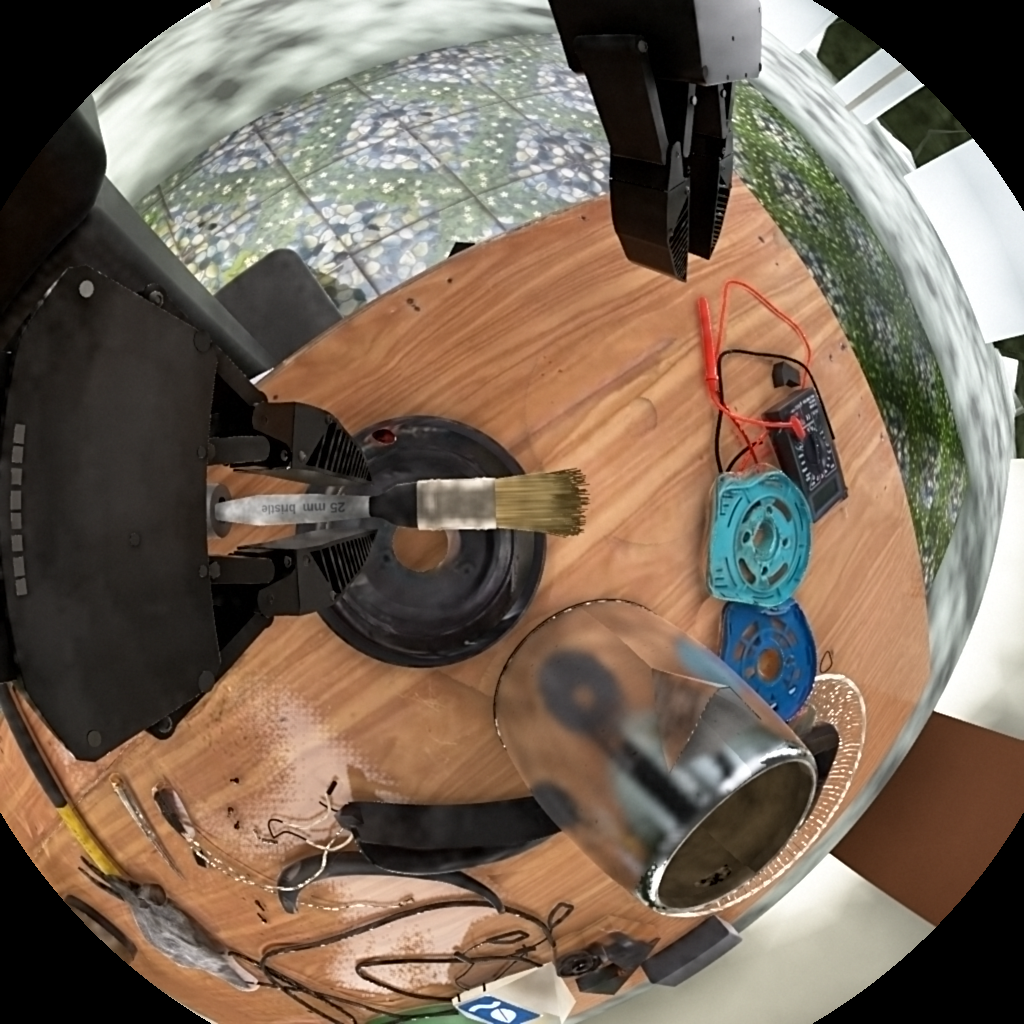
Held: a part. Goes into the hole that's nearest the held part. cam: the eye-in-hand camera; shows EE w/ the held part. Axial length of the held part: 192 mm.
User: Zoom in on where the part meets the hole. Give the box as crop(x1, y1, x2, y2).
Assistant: crop(170, 460, 310, 600)
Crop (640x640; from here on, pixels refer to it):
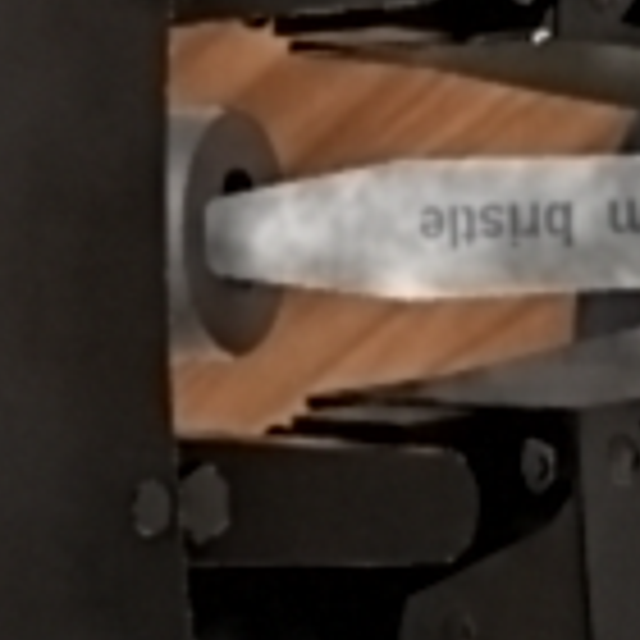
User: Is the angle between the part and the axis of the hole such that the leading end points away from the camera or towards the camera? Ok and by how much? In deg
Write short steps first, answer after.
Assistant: If it were straight, the part would be seen about 61° from end-on
It's seen about 47° from end-on
Its tail end leans 61 - 47 = 14° towards the camera, so its leading end points away from the camera
Final answer: away, 14 degrees
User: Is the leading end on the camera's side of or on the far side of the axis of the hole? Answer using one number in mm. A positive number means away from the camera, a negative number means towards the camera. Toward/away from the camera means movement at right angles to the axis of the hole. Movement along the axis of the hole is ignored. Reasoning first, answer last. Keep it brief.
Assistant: Leading end at (221, 236), hole at (238, 232)
Gap along the axis ≈ 1.4 mm
Pushed straight in, it lands at (212, 236)
Its miss has a component of 26.2 px towards the camera
Scale that way ≈ 3.73 px/mm
Offset = 26.2 / 3.73 = 7.0 mm
Final answer: -7.0
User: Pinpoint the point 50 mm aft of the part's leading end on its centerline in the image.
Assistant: (551, 224)
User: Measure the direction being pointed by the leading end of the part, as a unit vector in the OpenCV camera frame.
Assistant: [-1.00, 0.02, 0.03]
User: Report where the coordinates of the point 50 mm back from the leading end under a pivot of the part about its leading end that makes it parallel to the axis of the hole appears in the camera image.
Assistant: (595, 228)
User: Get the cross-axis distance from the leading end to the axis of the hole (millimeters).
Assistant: 7.0 mm
